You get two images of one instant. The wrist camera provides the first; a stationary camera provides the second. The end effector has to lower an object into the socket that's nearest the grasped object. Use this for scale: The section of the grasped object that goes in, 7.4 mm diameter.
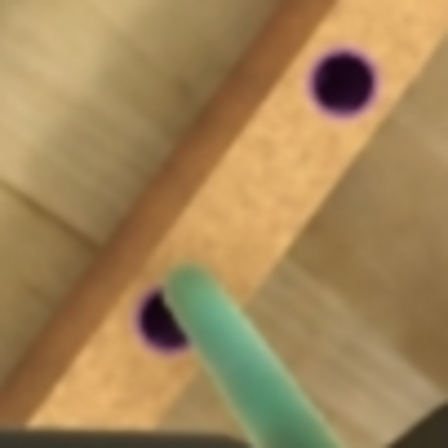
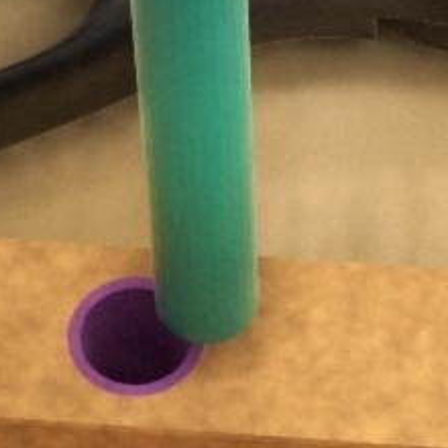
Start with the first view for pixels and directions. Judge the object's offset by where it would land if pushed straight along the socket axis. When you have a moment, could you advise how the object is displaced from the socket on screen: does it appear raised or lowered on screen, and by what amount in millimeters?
Raised, 4.8 mm
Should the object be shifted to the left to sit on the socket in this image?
Yes
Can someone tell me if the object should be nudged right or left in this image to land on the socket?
It should be nudged left.
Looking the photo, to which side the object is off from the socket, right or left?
Right
